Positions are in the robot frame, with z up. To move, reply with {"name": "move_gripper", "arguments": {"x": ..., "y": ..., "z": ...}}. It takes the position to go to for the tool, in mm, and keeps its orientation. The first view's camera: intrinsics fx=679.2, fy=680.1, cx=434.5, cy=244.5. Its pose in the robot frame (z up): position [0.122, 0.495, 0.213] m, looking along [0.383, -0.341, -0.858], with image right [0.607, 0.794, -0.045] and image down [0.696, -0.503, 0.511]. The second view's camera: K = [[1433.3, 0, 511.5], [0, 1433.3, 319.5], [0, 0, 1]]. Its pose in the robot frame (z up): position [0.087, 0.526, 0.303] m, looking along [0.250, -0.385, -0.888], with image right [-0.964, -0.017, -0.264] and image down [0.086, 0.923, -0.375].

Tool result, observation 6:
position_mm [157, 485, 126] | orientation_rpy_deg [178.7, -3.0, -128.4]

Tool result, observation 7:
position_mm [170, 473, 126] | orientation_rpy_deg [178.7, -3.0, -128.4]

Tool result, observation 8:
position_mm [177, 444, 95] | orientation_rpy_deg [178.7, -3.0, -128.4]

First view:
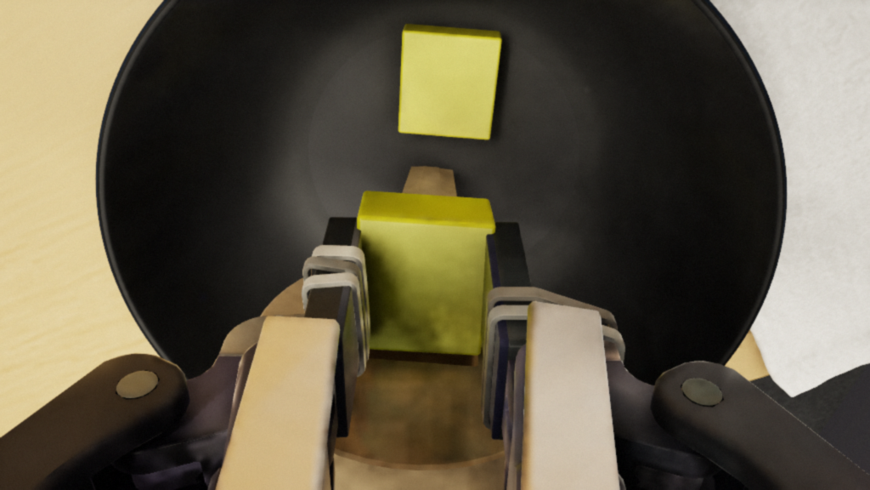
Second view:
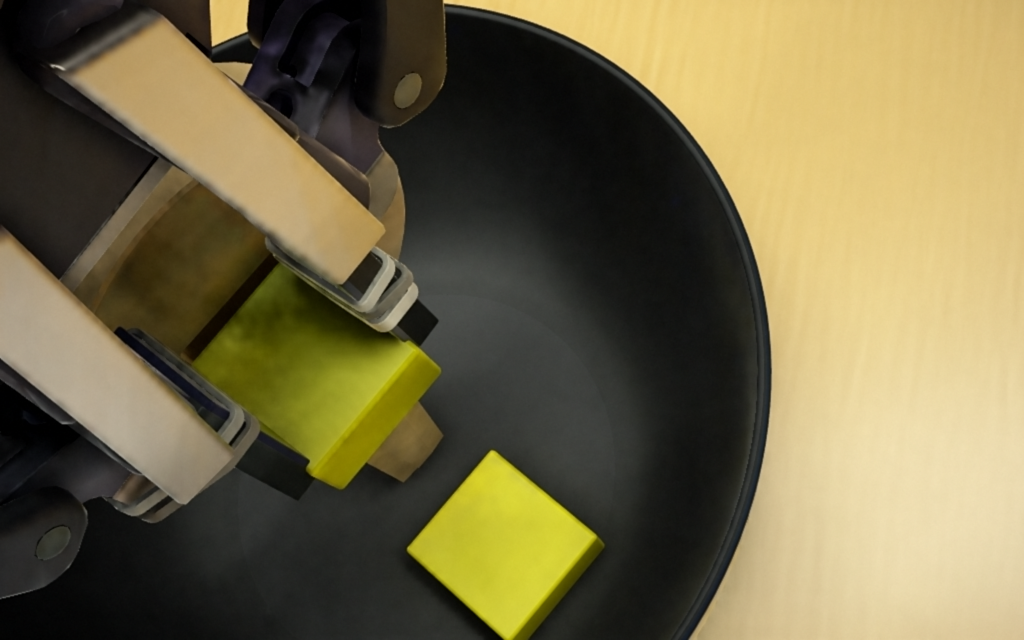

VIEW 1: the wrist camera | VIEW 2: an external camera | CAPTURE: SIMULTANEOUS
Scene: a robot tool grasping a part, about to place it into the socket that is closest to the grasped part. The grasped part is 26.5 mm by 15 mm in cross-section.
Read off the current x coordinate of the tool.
177 mm
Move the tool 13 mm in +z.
{"name": "move_gripper", "arguments": {"x": 177, "y": 444, "z": 108}}
